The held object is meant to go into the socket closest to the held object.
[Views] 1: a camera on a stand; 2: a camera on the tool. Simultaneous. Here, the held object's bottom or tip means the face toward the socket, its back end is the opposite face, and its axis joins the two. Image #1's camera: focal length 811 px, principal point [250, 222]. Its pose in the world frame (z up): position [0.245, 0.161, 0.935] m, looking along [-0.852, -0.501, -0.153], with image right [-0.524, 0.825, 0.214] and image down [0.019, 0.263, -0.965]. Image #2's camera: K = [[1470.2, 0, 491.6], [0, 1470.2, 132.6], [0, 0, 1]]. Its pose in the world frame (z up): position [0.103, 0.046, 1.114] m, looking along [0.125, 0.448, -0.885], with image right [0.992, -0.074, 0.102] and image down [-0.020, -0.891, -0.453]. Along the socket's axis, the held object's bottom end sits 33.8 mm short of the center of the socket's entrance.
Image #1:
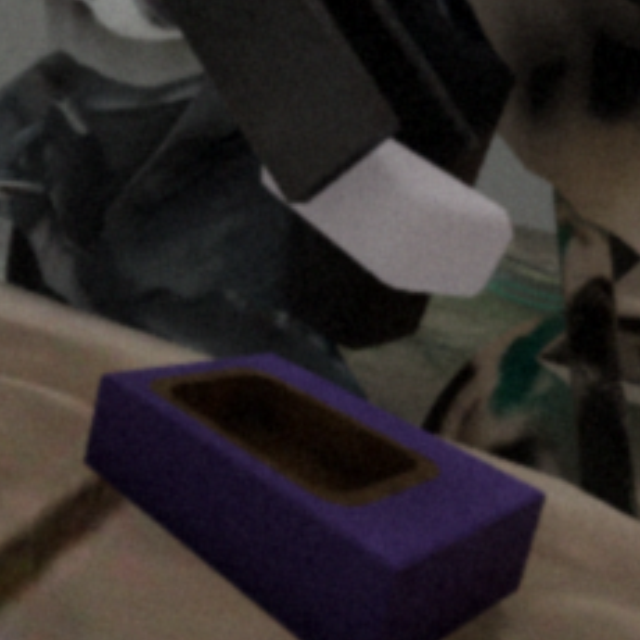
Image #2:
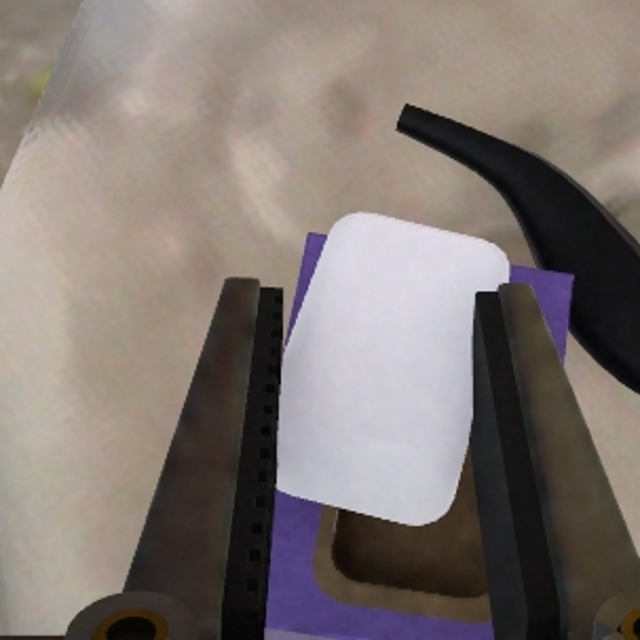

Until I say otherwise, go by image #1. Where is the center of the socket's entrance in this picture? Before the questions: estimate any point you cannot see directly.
[289, 424]

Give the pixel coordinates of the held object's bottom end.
[361, 239]

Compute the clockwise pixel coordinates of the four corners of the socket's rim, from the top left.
[157, 387], [258, 372], [428, 464], [333, 498]

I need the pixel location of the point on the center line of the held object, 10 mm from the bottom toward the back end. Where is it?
[387, 189]

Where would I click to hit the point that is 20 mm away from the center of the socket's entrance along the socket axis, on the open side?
[315, 316]

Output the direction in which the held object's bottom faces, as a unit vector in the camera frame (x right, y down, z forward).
[-0.40, 0.87, 0.30]

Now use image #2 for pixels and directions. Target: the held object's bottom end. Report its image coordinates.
[386, 391]

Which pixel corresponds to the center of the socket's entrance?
[430, 460]

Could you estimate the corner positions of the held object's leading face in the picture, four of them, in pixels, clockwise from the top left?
[339, 264], [501, 303], [439, 538], [257, 491]

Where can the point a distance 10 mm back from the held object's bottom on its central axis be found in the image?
[390, 352]

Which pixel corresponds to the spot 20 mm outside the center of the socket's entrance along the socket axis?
[439, 425]

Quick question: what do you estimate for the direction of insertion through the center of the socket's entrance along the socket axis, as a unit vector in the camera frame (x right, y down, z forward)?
[-0.10, 0.45, 0.89]

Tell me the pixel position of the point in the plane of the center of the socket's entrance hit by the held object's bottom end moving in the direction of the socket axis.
[378, 454]

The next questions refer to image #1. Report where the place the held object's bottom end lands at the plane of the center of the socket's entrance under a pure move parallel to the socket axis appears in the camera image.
[317, 417]

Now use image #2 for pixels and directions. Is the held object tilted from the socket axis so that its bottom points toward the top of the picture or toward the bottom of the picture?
Down

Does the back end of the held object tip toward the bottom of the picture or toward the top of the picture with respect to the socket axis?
Up

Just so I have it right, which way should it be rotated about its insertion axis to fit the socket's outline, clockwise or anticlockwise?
Anticlockwise

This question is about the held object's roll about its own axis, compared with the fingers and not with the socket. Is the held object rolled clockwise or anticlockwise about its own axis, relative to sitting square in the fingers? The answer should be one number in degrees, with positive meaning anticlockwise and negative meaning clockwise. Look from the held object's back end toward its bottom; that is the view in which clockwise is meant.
-15

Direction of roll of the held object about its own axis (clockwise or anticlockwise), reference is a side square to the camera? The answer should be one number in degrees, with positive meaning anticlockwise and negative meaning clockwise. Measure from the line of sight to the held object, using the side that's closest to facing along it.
-10

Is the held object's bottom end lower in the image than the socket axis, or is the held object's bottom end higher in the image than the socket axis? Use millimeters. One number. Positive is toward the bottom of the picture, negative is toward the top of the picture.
-0.7

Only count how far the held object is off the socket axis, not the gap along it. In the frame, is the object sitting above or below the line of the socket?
Above

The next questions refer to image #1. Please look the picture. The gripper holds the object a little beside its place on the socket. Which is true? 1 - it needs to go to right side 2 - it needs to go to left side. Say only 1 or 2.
2

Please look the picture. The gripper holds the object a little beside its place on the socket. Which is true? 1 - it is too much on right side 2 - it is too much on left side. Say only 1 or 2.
1

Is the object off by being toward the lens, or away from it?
Away from the lens, 7.1 mm.
